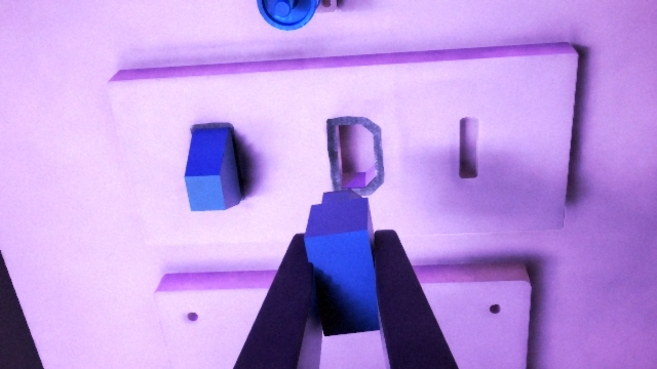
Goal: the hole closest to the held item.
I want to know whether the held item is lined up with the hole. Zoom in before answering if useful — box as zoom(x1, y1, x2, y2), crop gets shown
zoom(170, 40, 440, 310)
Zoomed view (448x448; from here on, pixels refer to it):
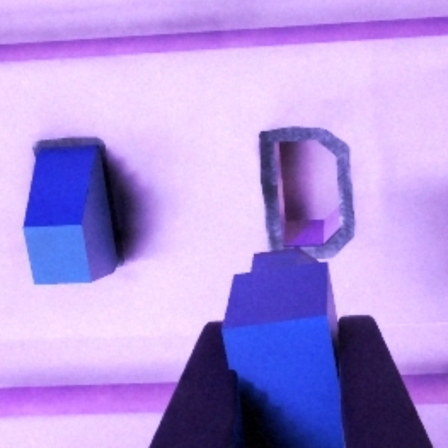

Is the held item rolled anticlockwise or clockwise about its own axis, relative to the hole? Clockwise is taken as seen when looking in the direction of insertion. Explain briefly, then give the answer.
Across its leading end, its midline runs from [265, 314] to [329, 305]
Matched to the hole, that would run from [264, 311] to [329, 308]
So it's rolled about 5° anticlockwise
Final answer: Anticlockwise

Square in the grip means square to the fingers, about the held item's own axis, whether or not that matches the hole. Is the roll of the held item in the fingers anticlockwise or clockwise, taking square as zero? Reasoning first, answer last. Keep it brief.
Across its leading end, its midline runs from [265, 314] to [329, 305]
Square in the fingers, that would run from [264, 311] to [329, 308]
So it's rolled about 5° anticlockwise
Final answer: Anticlockwise

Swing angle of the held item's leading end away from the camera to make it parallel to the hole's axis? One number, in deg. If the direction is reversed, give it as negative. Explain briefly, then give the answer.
Leading end at [297, 310]
20 mm back along its center line: [291, 383]
If it were straight, that would be at [290, 401]
The difference has a component of 17.1 px nearer to the camera
At about 7.19 px/mm, that's 17.1 / 7.19 = 2.4 mm
Its back end leans asin(2.4 / 20) = 7° that way, so its leading end points further from the camera
Final answer: -7
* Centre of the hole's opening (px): [308, 194]
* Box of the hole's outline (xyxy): [274, 140, 340, 247]
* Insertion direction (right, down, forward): [0.07, -0.47, 0.88]
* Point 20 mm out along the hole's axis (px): [304, 255]
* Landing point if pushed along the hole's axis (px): [305, 196]
